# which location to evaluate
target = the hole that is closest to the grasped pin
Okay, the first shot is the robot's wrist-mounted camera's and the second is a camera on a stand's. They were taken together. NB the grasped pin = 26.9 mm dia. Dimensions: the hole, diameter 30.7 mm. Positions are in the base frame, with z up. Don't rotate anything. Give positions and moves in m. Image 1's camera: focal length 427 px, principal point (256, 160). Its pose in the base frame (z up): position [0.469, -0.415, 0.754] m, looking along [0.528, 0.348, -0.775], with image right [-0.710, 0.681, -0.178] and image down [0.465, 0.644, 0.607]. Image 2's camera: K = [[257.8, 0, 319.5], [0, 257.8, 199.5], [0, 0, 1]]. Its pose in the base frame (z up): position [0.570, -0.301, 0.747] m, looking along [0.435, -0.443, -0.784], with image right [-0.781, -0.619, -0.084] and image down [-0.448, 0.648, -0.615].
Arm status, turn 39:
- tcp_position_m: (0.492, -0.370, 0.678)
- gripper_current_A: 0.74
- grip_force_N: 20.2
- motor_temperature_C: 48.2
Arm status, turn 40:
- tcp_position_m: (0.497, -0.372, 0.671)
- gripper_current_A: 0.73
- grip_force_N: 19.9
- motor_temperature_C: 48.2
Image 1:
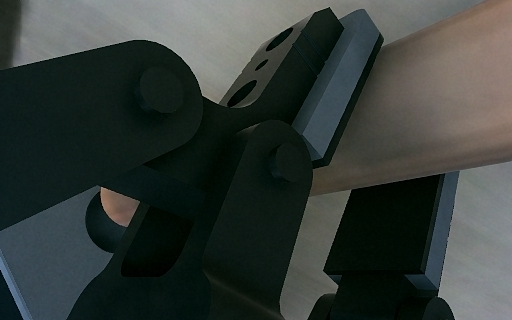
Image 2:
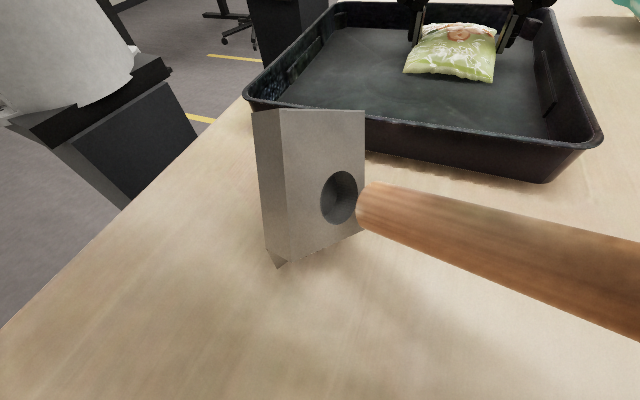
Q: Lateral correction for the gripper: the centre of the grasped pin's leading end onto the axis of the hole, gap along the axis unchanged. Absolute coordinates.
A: (0.500, -0.366, 0.677)
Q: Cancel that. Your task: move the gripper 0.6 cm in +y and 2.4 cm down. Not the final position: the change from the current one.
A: (0.000, 0.006, -0.024)
